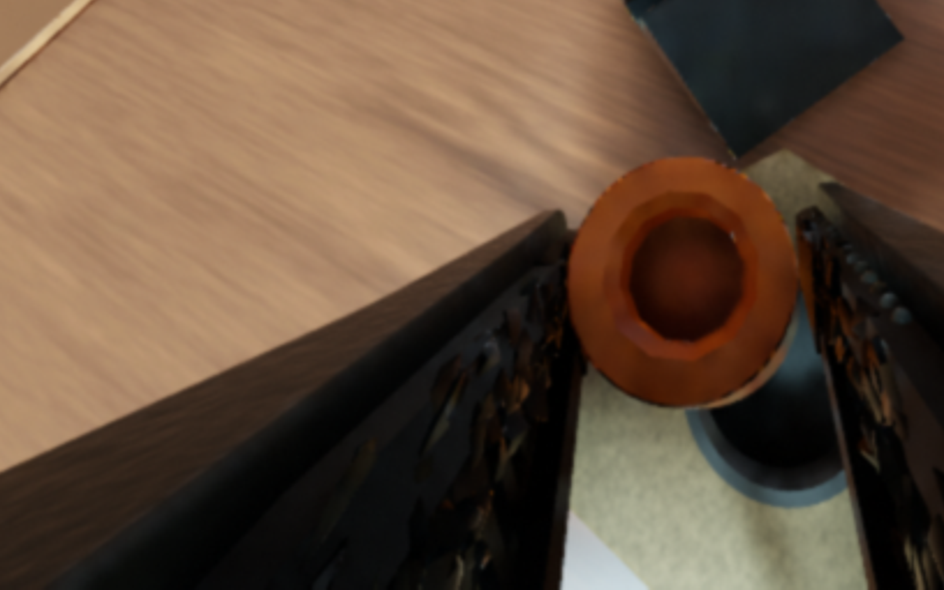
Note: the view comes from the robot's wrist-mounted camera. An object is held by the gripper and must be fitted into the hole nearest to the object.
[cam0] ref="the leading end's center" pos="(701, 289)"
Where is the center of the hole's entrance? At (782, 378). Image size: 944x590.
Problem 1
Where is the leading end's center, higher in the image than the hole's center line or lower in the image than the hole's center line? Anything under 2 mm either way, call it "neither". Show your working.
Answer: Leading end at (701, 289), hole at (782, 378)
Gap along the axis ≈ 21.3 mm
Pushed straight in, it lands at (711, 296)
Its miss has a component of 81.3 px up in the image
Scale that way ≈ 6.34 px/mm
Offset = 81.3 / 6.34 = 12.8 mm
So: higher
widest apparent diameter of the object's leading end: 218 px
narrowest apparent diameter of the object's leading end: 196 px
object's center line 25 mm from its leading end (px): (683, 272)
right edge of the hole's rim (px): (873, 378)
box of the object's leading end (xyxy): [604, 190, 800, 407]
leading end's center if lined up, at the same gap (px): (787, 390)
